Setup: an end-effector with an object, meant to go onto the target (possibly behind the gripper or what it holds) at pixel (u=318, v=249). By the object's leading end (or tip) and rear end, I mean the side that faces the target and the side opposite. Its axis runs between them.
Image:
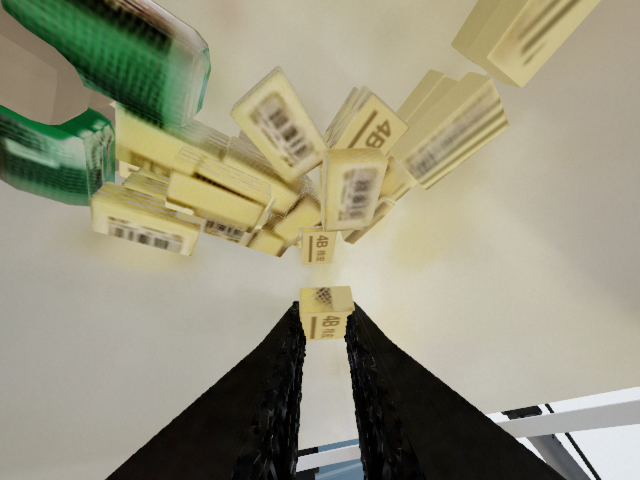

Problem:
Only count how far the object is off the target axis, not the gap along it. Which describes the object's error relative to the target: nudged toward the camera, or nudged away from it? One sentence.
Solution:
It's nudged away from the camera.
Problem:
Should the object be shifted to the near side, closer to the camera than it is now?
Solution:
Yes
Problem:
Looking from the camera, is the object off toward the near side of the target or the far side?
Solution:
Far side
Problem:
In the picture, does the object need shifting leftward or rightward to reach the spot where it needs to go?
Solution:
It needs shifting rightward.
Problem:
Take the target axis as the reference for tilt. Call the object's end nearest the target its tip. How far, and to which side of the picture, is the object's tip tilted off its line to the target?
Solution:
3° to the right
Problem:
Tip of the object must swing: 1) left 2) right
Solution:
1
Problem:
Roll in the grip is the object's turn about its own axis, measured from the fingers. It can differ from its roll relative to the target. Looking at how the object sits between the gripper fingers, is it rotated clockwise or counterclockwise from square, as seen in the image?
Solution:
Clockwise
